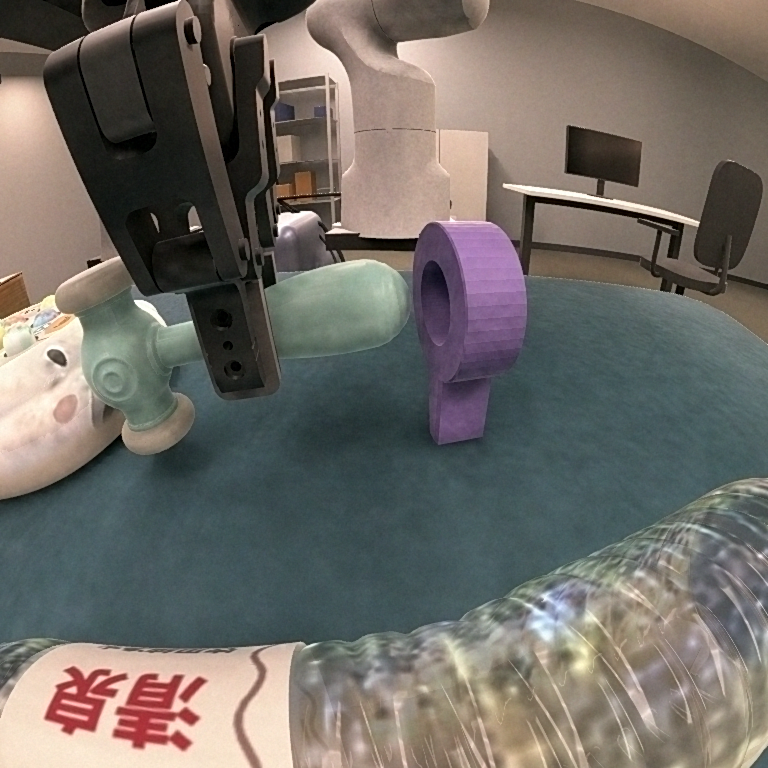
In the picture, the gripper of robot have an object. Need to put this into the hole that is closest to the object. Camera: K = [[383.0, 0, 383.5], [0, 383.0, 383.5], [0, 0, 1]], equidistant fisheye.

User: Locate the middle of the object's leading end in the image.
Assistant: [410, 295]
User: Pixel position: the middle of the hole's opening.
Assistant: [434, 302]
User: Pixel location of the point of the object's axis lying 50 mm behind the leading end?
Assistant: [267, 323]
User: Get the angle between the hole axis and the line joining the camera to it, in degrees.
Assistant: 72°
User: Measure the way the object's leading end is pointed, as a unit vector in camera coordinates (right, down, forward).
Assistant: [0.98, -0.20, 0.08]
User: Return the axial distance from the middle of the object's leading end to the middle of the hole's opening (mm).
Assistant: 9 mm
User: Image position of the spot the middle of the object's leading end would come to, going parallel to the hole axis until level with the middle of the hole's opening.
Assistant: [435, 293]
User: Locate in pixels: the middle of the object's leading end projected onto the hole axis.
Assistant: [408, 304]
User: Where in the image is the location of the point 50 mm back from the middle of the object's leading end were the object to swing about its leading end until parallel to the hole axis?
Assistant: [264, 311]
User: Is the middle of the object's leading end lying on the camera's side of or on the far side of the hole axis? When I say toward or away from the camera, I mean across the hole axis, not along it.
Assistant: Camera's side
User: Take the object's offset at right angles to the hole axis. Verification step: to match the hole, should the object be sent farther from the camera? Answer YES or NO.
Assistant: YES
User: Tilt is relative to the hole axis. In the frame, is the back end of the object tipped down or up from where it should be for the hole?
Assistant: down
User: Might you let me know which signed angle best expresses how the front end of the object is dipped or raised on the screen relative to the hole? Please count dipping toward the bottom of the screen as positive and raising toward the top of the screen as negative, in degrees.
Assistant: -5°
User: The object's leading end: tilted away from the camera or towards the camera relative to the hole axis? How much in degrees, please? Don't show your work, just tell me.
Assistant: Towards, 4°
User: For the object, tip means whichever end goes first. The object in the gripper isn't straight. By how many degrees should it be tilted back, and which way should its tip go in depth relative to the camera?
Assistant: 4°, tip away from the camera
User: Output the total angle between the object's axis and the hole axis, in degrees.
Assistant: 6°
